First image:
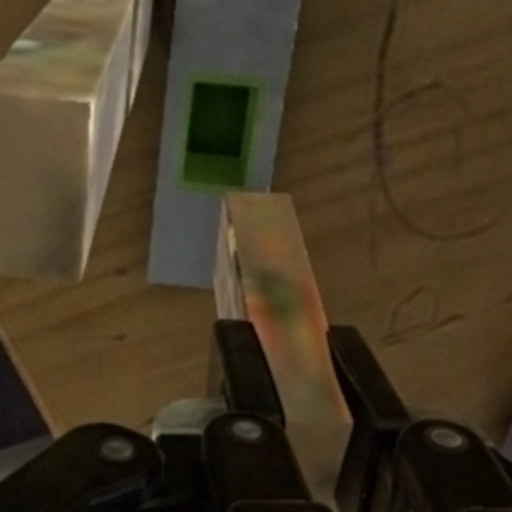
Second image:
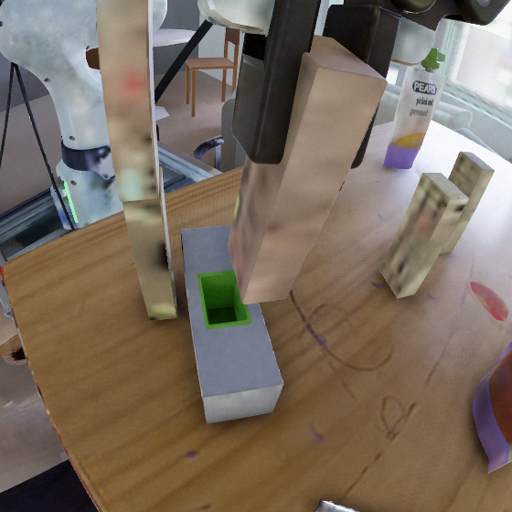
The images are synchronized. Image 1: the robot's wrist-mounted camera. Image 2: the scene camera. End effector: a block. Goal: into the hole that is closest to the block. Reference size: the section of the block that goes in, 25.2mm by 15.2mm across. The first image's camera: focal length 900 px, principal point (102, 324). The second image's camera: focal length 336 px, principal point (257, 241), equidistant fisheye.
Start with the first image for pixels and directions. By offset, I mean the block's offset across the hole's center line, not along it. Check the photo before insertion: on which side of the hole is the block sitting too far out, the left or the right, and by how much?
The right, 5 mm

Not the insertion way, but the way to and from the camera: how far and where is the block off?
16 mm too far from the camera

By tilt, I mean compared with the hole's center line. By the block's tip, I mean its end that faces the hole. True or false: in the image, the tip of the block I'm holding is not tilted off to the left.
False

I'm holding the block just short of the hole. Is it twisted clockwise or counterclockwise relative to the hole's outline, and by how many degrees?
Counterclockwise, 2 degrees.

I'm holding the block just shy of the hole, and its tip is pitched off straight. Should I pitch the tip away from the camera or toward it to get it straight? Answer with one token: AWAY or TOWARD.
AWAY

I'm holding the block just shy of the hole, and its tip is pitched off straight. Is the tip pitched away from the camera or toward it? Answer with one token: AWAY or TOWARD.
TOWARD

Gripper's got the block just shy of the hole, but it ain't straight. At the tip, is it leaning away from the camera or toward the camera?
Toward

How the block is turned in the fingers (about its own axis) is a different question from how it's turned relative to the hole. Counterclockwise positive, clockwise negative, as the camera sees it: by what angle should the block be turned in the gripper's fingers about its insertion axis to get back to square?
-2°

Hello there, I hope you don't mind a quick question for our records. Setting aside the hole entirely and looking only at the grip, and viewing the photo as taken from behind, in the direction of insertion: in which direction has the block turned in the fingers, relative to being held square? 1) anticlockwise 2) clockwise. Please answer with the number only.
1
